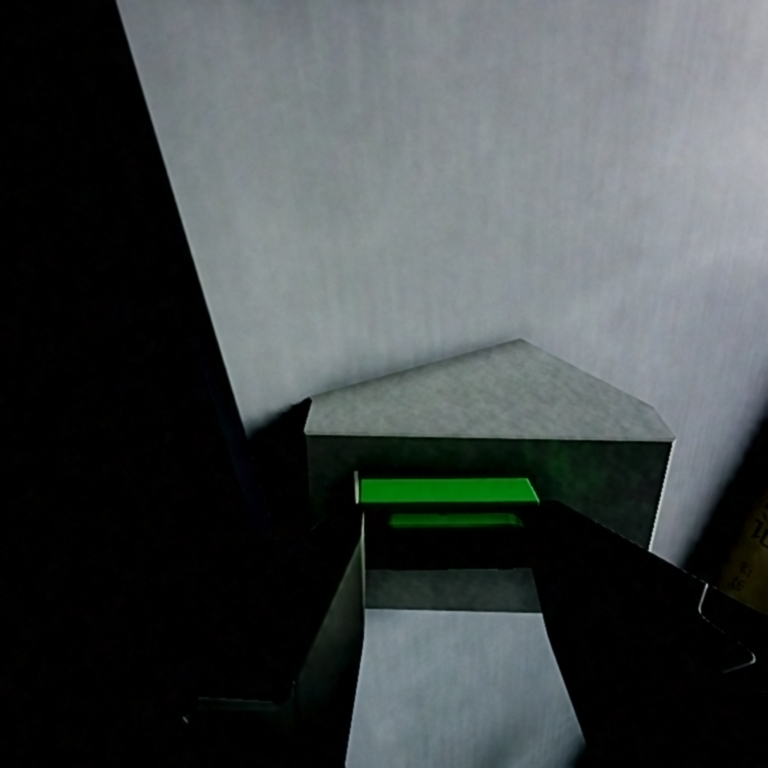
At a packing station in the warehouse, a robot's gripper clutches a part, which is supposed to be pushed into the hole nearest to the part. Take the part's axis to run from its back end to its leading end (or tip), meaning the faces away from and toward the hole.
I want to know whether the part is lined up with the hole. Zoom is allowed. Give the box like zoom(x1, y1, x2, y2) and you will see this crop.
zoom(300, 300, 640, 640)
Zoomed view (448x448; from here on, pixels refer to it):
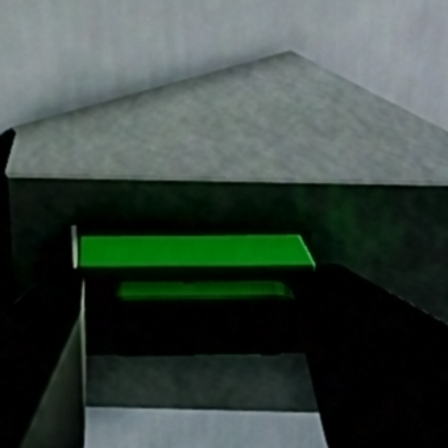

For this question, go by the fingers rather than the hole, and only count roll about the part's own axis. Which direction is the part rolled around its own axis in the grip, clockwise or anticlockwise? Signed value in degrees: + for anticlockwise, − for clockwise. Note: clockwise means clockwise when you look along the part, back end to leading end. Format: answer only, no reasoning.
-1

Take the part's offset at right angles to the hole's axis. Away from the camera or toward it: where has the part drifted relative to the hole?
Toward it

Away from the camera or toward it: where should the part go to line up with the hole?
Away from it

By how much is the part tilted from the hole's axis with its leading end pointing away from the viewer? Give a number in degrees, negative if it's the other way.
6

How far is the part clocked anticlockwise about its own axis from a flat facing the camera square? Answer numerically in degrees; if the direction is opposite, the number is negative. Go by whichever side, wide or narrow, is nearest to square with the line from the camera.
-11

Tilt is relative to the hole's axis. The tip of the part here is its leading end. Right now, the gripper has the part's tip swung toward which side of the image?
Left

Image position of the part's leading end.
(190, 276)

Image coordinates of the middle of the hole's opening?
(189, 279)

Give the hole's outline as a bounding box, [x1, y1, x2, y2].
[71, 225, 315, 330]

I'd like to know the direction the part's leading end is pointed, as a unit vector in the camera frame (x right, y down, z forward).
[-0.01, -0.33, 0.94]

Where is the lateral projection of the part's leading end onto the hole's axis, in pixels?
(192, 309)

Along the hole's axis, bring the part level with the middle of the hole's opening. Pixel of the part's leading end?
(187, 248)
